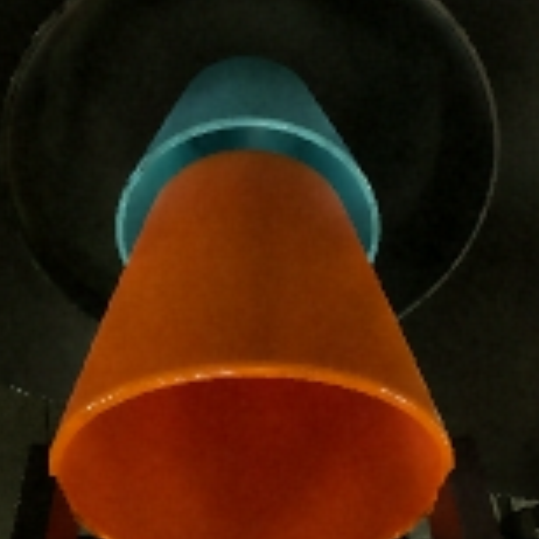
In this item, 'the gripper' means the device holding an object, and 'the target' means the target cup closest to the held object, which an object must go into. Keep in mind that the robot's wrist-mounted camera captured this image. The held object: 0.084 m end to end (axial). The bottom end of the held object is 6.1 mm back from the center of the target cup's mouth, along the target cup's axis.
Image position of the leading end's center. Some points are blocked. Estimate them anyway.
(247, 230)
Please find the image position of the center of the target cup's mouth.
(248, 240)
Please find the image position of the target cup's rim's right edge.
(372, 238)
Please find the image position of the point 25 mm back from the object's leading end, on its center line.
(248, 291)
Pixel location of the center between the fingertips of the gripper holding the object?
(251, 434)
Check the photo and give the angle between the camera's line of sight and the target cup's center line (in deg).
35.2
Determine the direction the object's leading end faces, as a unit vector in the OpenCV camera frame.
[-0.04, -0.64, 0.77]
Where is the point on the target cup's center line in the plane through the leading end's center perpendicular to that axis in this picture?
(248, 252)
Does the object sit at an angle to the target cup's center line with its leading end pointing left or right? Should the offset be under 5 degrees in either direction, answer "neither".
neither
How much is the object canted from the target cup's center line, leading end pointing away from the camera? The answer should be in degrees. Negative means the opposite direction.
-3.2
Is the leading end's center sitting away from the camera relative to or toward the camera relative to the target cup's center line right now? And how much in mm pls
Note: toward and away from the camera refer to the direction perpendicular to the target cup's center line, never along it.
7.6 mm toward
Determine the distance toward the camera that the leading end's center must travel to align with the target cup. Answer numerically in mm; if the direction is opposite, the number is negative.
-7.6
